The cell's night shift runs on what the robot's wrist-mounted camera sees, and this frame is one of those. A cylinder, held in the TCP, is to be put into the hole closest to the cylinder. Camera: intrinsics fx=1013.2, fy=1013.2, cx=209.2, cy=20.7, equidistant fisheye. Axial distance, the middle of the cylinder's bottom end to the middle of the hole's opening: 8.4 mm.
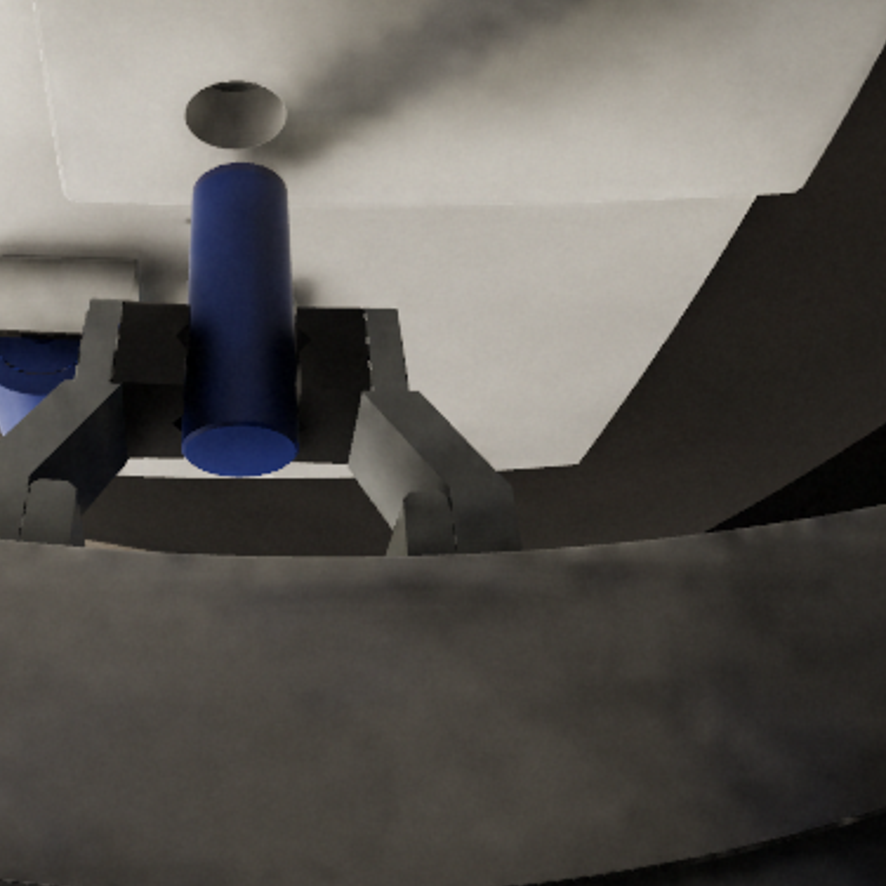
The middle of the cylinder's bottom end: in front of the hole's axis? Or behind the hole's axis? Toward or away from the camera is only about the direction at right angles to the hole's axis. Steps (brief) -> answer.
Leading end at [240, 193], hole at [235, 116]
Gap along the axis ≈ 8.4 mm
Pushed straight in, it lands at [239, 156]
Its miss has a component of 39.6 px away from the viewer
Scale that way ≈ 3.86 px/mm
Offset = 39.6 / 3.86 = 10.3 mm
So: Behind
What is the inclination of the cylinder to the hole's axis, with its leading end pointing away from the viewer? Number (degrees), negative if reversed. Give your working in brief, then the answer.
Leading end at [240, 193]
30 mm back along its center line: [240, 338]
If it were straight, that would be at [240, 347]
The difference has a component of 8.4 px toward the viewer
At about 3.26 px/mm, that's 8.4 / 3.26 = 2.6 mm
Its back end leans asin(2.6 / 30) = 5° that way, so its leading end points away from the viewer
So: 5
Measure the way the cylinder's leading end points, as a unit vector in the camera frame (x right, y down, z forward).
[0.02, -0.60, 0.80]
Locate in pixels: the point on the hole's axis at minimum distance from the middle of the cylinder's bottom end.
[235, 154]
